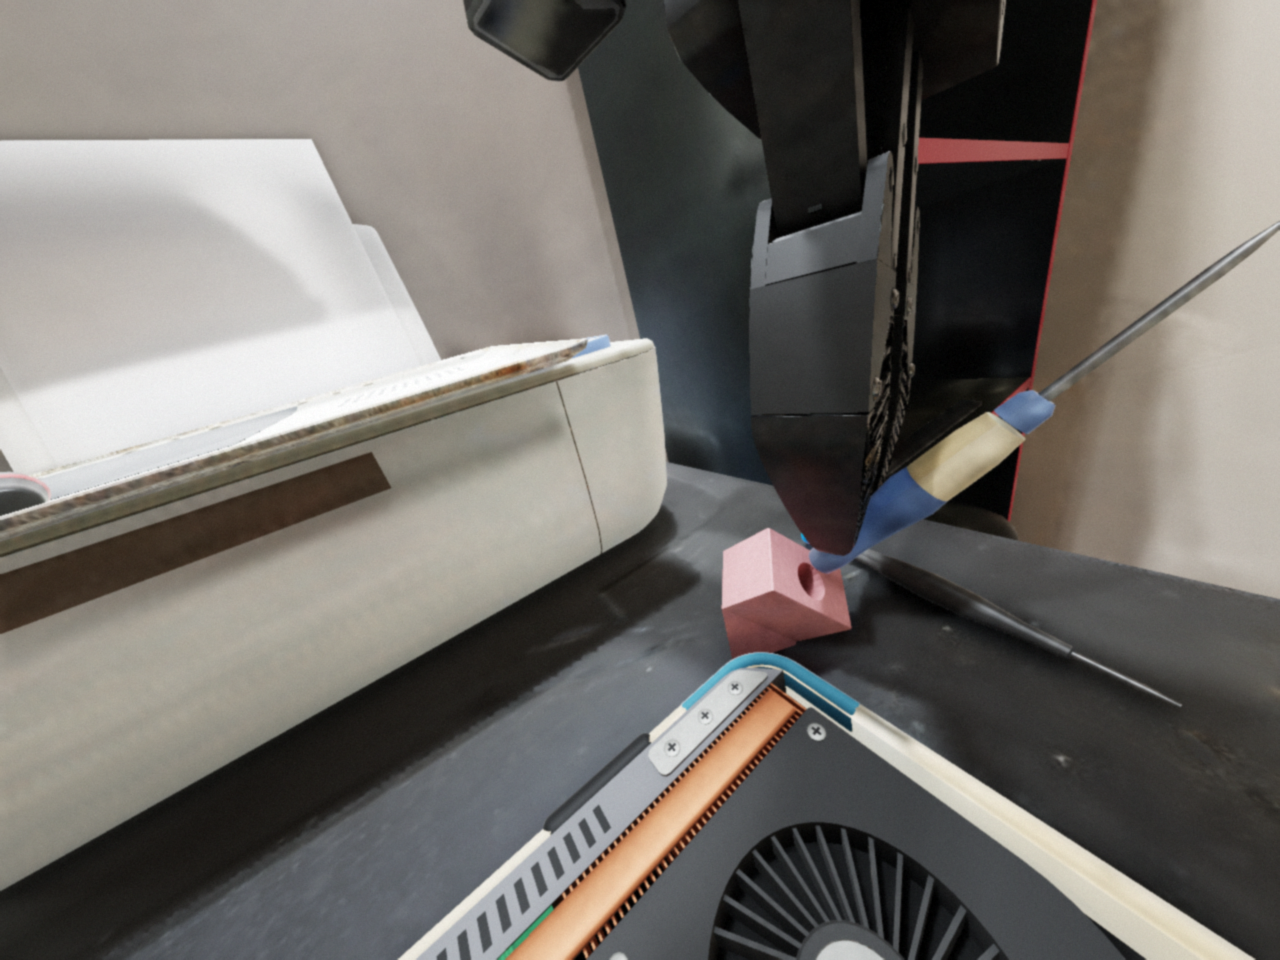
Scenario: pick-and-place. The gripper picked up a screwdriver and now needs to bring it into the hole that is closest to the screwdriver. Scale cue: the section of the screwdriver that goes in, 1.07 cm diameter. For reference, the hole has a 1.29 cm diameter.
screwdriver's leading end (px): x=815, y=564
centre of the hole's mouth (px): x=811, y=580
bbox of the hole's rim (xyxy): [797, 562, 824, 600]
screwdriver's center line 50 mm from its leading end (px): x=947, y=468
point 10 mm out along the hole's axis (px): x=837, y=571
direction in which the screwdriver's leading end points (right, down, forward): [-0.40, 0.65, 0.64]
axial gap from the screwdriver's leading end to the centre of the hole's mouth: 1.6 mm
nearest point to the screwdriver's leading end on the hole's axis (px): x=815, y=579
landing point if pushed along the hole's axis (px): x=812, y=566
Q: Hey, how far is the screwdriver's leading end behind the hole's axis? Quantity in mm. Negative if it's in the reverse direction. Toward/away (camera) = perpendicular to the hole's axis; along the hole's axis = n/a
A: 4.7
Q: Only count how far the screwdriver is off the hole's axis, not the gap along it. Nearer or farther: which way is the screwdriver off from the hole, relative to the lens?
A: Farther
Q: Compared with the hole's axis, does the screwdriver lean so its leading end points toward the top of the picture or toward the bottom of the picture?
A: down
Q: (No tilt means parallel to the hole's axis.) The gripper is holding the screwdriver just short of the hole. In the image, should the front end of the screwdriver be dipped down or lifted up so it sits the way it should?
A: up
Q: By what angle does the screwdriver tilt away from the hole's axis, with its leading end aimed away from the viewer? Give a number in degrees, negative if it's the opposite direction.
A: 3
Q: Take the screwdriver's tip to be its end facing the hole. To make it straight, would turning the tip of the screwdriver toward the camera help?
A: Yes
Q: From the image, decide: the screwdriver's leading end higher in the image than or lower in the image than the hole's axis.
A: higher
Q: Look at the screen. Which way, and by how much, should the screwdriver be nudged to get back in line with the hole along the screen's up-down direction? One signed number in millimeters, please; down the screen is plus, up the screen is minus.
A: +4.4 mm
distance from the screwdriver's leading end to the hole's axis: 6.4 mm
